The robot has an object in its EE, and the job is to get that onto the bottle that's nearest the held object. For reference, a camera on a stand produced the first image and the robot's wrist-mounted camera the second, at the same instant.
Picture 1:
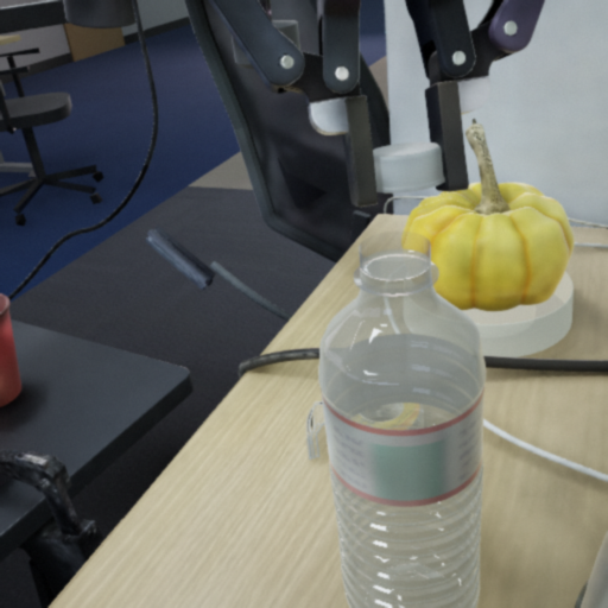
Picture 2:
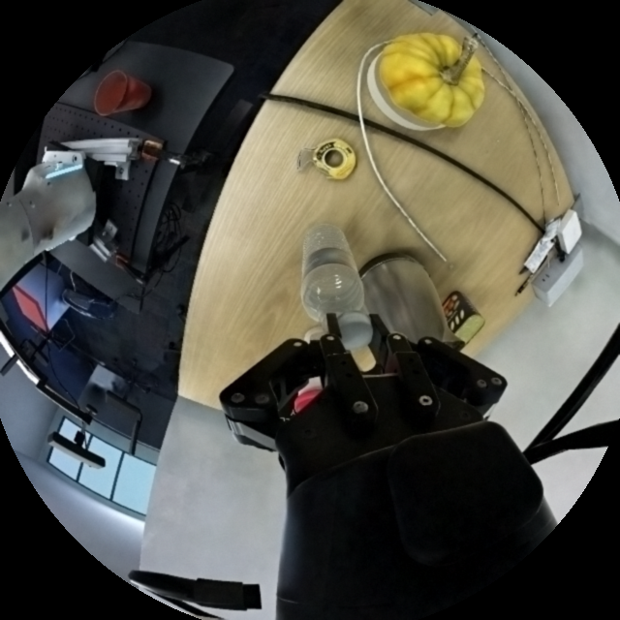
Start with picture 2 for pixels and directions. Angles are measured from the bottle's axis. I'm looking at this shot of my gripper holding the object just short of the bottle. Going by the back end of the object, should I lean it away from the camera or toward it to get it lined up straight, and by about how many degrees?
Away from the camera, 7.4°
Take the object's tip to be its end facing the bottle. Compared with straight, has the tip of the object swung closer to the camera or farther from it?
farther
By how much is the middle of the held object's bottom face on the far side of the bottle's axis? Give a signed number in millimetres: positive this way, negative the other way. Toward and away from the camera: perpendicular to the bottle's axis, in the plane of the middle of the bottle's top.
-16
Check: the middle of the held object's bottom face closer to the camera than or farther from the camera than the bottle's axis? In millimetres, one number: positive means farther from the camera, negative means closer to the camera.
-16
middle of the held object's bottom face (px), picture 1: [406, 182]
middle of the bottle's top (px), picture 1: [395, 264]
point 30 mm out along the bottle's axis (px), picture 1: [391, 184]
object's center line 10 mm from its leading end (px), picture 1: [403, 155]
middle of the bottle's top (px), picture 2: [336, 323]
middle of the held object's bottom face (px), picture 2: [352, 326]
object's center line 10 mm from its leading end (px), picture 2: [354, 334]
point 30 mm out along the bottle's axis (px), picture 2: [339, 349]
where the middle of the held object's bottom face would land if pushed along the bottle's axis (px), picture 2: [348, 306]
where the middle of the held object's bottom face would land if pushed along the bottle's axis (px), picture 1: [408, 240]
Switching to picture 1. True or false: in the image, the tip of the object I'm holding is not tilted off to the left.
True
